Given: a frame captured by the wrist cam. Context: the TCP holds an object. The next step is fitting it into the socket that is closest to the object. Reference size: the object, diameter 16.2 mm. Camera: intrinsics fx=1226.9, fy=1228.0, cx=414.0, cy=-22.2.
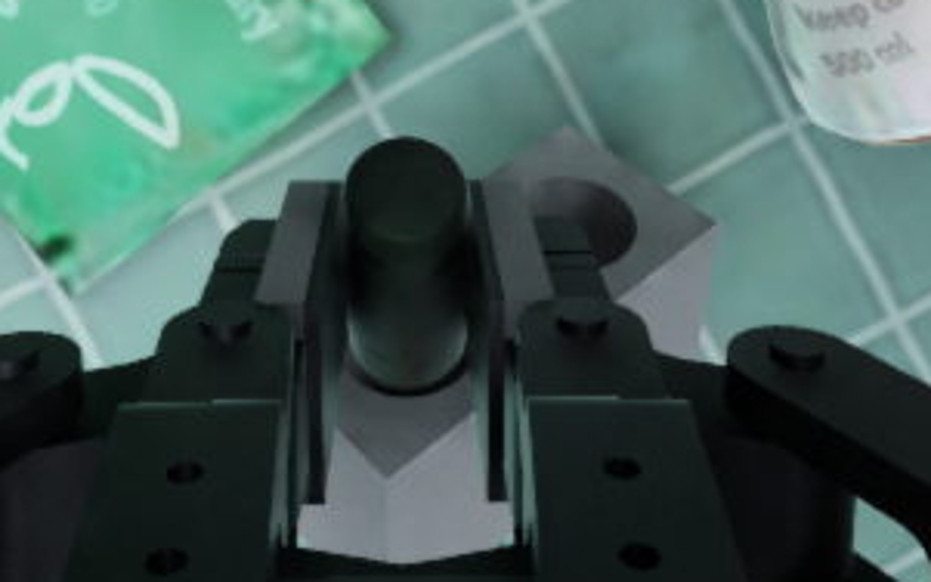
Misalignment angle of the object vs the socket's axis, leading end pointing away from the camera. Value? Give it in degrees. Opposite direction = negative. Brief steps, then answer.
If it were straight, the object would be seen about 41° from end-on
It's seen about 22° from end-on
Its rear end leans 41 - 22 = 19° nearer to the camera, so its leading end points further from the camera
=> 19

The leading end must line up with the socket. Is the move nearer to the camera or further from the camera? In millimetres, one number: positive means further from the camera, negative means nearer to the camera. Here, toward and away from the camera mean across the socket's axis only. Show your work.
Leading end at (407, 330), socket at (407, 336)
Gap along the axis ≈ 13.2 mm
Pushed straight in, it lands at (408, 392)
Its miss has a component of 55.6 px nearer to the camera
Scale that way ≈ 5.49 px/mm
Offset = 55.6 / 5.49 = 10.1 mm
=> 10.1
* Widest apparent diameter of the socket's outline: 146 px
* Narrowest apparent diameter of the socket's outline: 115 px
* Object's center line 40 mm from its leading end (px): (404, 194)
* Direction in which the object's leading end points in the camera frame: [0.00, 0.61, 0.79]
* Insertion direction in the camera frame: [0.00, 0.83, 0.55]
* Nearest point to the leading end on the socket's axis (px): (406, 275)
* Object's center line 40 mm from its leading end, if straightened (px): (405, 106)
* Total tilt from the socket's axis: 19°
